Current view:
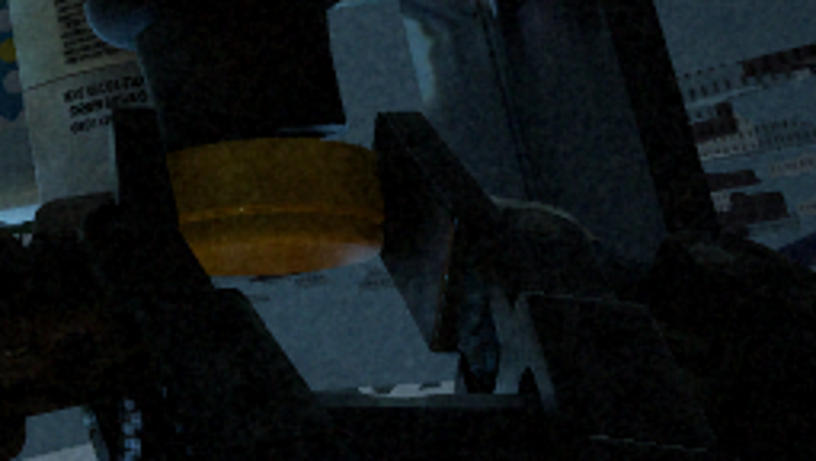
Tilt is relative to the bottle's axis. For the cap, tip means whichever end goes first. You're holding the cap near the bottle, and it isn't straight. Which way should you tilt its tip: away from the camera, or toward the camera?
toward
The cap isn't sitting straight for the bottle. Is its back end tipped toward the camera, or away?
Toward
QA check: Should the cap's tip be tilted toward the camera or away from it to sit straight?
The tip should be tilted 7° toward the camera.
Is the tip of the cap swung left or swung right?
It's swung right.
